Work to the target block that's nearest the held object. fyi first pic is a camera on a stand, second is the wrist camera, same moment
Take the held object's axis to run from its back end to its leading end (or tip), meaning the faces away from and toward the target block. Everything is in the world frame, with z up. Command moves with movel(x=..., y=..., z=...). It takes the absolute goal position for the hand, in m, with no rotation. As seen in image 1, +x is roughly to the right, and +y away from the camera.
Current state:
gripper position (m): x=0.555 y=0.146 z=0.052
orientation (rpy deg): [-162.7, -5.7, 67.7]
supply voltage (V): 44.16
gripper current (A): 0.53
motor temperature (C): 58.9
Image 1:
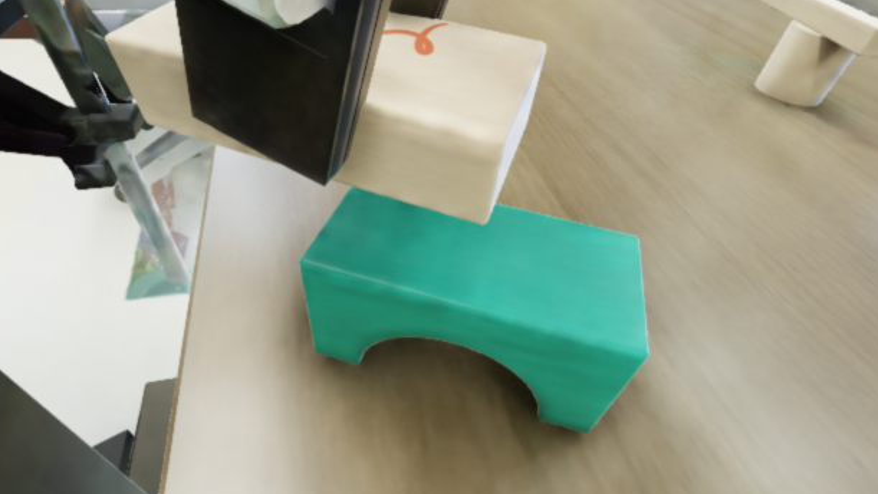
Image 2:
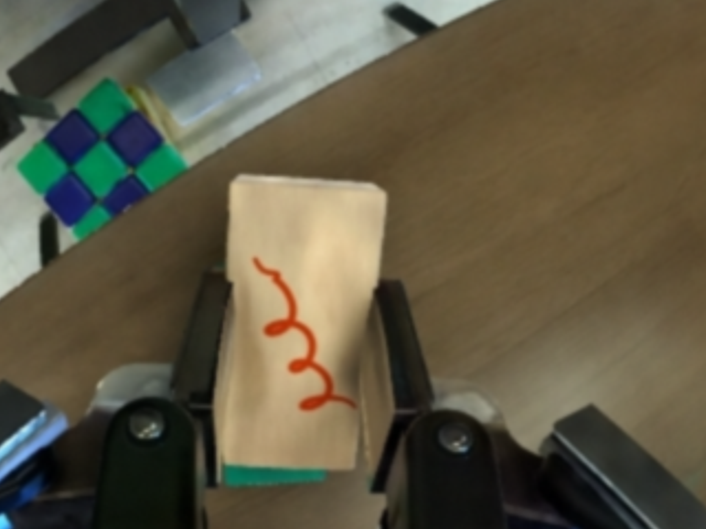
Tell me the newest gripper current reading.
0.53 A
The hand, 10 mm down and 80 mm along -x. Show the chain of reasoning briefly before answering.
Now at x=0.555 y=0.146 z=0.052
Move by x=-0.080 y=0.000 z=-0.010
x: 0.555 - 0.080 = 0.475
y: 0.146 + 0.000 = 0.146
z: 0.052 - 0.010 = 0.042
So: movel(x=0.475, y=0.146, z=0.042)
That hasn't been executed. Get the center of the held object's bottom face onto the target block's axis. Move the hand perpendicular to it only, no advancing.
movel(x=0.580, y=0.133, z=0.052)
